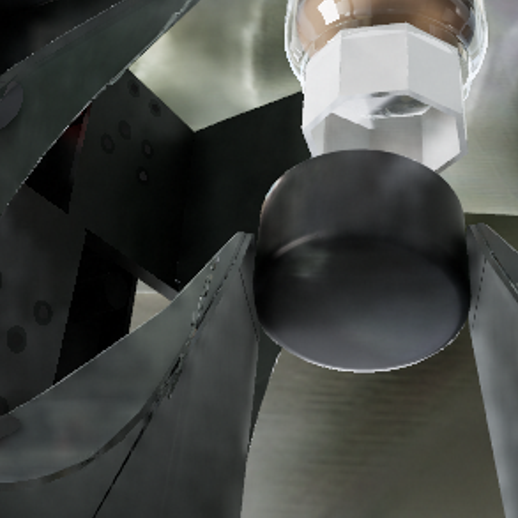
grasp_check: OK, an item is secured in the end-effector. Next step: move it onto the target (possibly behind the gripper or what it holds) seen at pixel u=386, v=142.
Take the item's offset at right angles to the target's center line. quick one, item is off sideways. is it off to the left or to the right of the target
to the left
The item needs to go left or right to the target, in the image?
Right
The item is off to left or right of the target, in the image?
Left
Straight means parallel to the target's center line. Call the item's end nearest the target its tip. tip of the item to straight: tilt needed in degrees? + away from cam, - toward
-14°
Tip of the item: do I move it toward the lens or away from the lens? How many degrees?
Toward the lens, 14°
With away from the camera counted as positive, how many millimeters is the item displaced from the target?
7 mm
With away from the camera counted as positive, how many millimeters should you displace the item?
-7 mm
